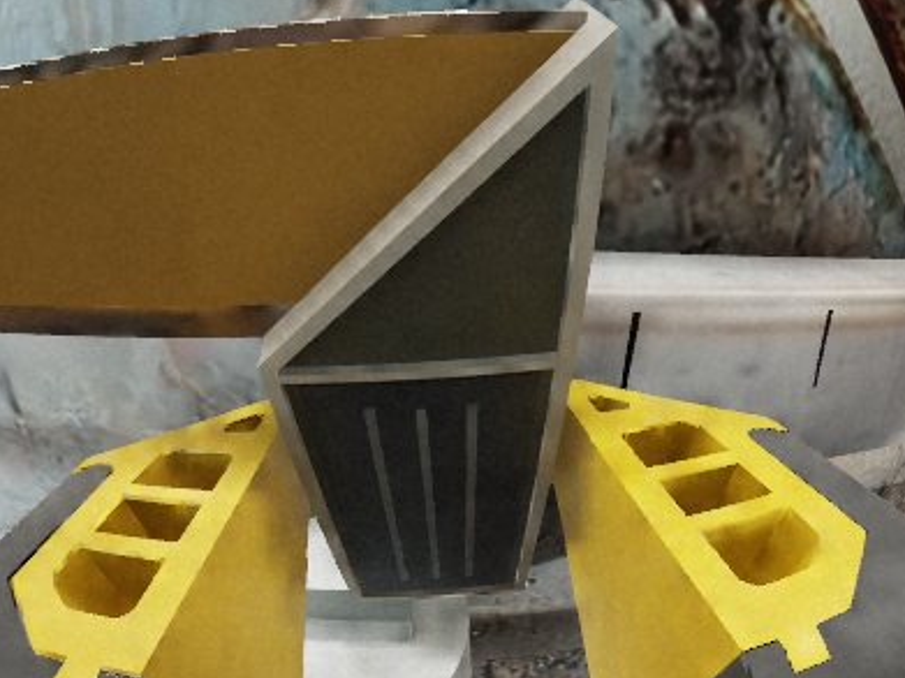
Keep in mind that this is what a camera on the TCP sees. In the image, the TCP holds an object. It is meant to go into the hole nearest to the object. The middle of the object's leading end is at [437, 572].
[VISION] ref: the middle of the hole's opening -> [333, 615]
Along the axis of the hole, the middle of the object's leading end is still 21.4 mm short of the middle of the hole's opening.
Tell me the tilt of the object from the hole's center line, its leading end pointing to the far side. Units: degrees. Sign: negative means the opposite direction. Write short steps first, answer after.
Leading end at [437, 572]
50 mm back along its center line: [427, 467]
If it were straight, that would be at [420, 437]
The difference has a component of 29.2 px to the near side
At about 4.16 px/mm, that's 29.2 / 4.16 = 7.0 mm
Its rear end leans asin(7.0 / 50) = 8° that way, so its leading end points to the far side
So: 8
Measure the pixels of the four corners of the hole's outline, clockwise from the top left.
[263, 584], [413, 590], [412, 643], [252, 634]
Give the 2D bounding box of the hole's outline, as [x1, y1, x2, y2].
[252, 584, 413, 643]
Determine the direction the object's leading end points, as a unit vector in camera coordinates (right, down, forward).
[0.03, 0.85, 0.53]
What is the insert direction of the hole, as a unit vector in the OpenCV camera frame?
[0.06, 0.91, 0.40]
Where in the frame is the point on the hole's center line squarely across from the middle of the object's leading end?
[316, 578]
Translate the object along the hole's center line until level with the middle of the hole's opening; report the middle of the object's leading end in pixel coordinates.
[441, 609]
